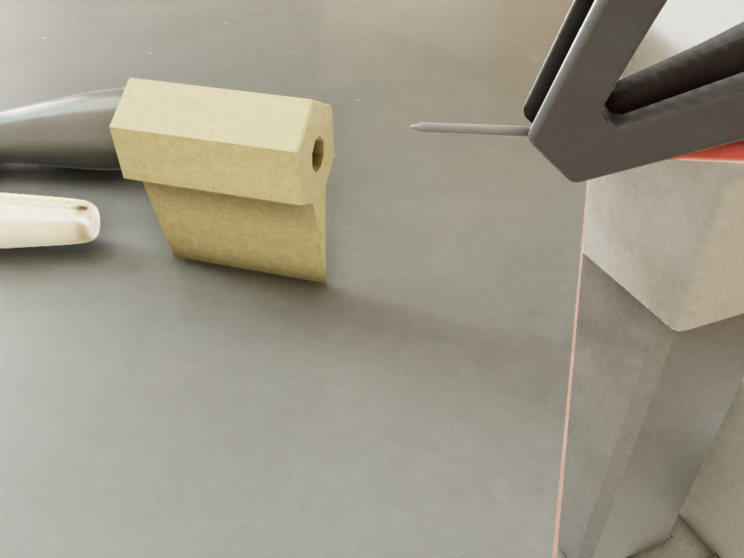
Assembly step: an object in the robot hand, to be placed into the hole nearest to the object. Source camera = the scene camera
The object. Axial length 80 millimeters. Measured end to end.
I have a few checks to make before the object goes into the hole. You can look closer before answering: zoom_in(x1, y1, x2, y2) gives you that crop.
zoom_in(230, 0, 540, 310)
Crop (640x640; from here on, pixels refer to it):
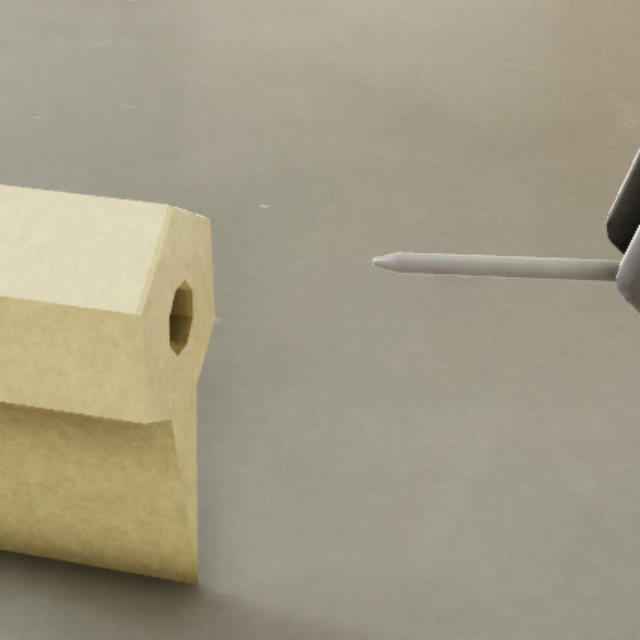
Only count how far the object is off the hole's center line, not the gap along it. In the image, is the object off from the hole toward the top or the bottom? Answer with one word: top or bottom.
top
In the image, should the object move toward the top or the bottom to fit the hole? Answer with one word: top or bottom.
bottom
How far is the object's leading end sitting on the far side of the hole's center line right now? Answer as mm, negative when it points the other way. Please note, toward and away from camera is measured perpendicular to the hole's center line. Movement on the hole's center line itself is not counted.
1.5
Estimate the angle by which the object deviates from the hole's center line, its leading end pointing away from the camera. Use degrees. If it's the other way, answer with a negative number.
4
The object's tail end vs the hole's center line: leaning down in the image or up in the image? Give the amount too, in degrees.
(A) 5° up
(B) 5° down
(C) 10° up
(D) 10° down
A
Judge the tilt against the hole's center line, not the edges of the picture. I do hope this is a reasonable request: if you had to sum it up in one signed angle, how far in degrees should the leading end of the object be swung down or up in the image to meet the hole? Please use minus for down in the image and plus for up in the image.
+5°
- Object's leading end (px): (372, 262)
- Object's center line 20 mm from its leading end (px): (561, 269)
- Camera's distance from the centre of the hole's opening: 15.5 cm
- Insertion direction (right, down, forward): [-0.96, -0.17, 0.20]
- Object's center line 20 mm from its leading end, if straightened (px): (560, 285)
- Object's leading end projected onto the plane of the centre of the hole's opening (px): (194, 240)
